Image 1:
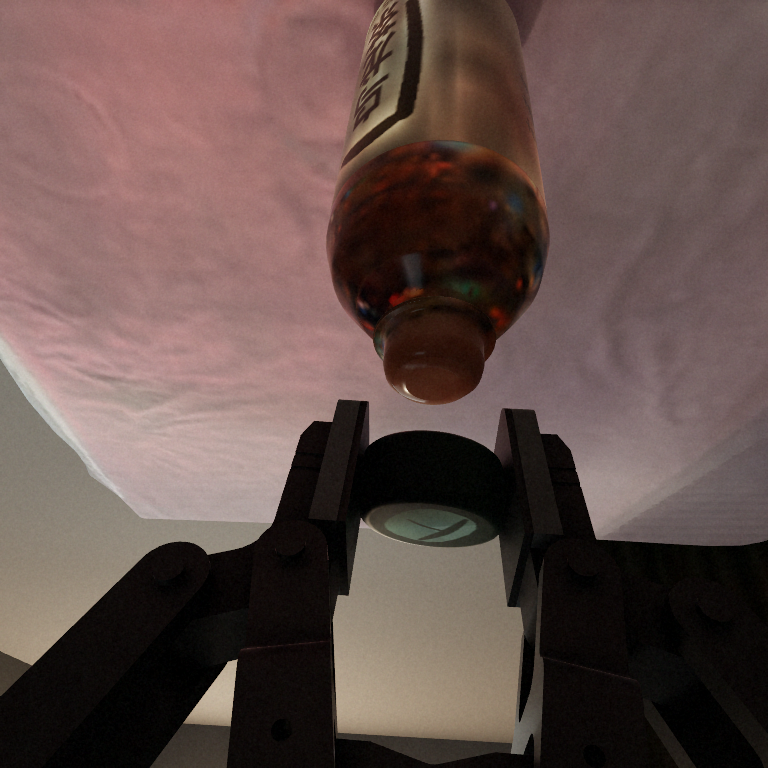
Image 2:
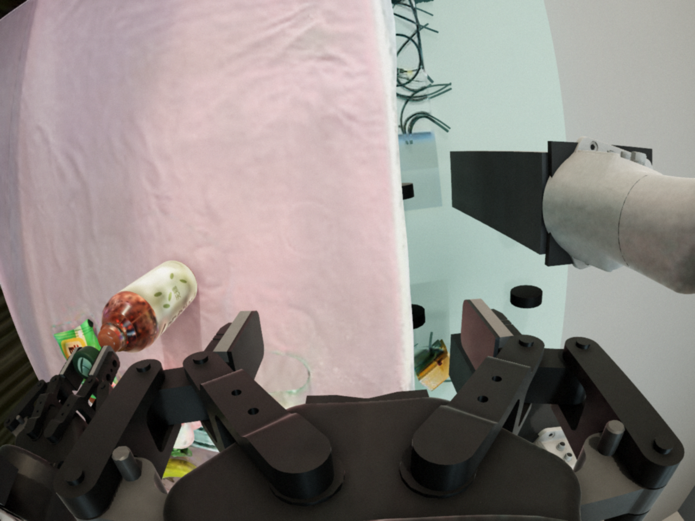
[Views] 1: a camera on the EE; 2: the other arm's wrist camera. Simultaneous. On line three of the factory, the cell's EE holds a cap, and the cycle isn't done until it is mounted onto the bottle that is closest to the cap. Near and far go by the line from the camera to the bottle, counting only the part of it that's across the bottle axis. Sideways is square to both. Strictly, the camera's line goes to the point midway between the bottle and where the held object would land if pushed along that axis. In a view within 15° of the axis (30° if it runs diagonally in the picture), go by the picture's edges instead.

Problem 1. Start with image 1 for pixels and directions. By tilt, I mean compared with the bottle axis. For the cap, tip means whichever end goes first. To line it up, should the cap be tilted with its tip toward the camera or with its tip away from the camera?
Tilt it 4° with its tip away from the camera.

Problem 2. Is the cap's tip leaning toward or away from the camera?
It's leaning toward the camera.

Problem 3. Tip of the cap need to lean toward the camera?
No

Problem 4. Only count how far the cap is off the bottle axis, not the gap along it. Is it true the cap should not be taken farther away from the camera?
No

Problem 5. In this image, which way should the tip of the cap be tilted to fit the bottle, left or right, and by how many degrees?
Left, 2 degrees

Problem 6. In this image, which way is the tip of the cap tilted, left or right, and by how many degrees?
Right, 2 degrees
